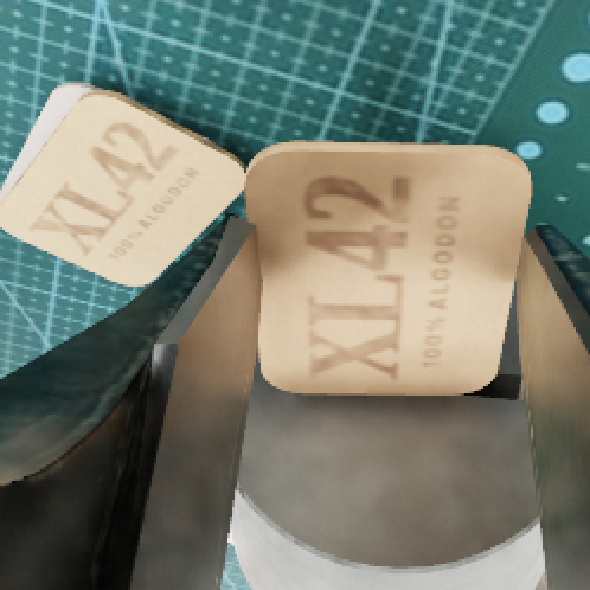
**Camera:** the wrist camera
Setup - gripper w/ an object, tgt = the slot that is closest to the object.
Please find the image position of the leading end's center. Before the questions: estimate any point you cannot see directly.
(378, 390)
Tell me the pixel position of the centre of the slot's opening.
(402, 377)
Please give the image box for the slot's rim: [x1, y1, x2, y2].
[279, 354, 523, 400]
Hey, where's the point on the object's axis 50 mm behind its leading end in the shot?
(388, 193)
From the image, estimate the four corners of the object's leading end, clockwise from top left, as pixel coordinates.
(281, 385), (474, 386), (475, 395), (281, 393)
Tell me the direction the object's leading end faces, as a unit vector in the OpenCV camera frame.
[-0.06, 0.74, 0.67]
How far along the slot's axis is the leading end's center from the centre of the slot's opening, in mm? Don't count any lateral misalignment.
1.3 mm
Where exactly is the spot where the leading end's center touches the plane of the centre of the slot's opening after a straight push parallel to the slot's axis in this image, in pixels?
(378, 394)
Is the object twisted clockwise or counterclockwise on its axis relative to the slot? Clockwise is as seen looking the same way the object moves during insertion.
Counterclockwise
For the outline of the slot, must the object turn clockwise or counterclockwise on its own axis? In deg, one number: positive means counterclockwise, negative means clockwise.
-5
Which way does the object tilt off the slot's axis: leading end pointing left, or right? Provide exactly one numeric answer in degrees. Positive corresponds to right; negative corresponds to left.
0
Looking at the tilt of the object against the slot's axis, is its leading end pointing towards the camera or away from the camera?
Towards
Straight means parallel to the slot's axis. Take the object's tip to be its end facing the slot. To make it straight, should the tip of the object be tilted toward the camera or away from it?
The tip should be tilted 2° away from the camera.
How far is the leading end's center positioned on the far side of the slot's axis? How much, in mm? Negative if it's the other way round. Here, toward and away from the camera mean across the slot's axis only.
-3.6
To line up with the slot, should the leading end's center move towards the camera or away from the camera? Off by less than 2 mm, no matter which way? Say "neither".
Away
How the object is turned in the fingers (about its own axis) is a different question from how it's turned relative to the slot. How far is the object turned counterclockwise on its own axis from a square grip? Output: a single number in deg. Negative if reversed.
1
